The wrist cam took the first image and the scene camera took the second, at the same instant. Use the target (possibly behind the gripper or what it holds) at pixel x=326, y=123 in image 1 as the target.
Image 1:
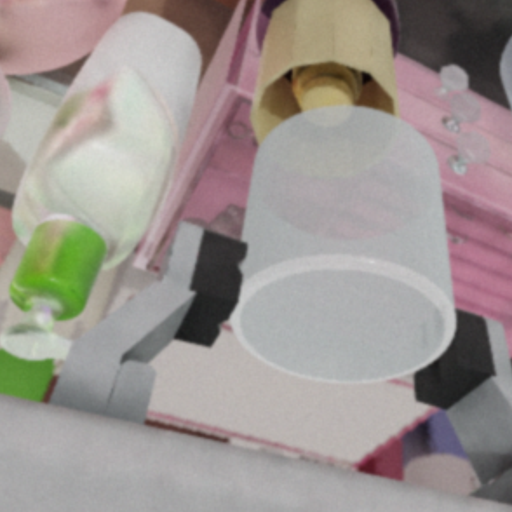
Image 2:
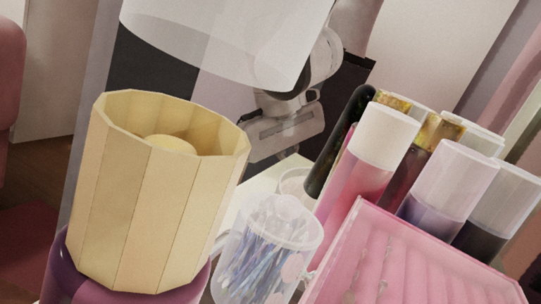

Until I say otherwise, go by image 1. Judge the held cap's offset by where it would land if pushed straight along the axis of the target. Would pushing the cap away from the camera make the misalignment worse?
Yes

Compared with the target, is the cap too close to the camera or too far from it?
Too far

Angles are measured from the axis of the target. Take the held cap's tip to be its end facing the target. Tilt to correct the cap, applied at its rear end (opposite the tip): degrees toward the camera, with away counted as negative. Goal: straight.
3°

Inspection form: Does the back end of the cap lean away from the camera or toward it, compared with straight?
The back end leans 3° away from the camera.

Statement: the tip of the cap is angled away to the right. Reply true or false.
true

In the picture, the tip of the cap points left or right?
right

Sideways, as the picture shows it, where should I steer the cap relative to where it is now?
Further left

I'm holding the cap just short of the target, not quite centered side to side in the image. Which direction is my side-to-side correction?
Leftward.
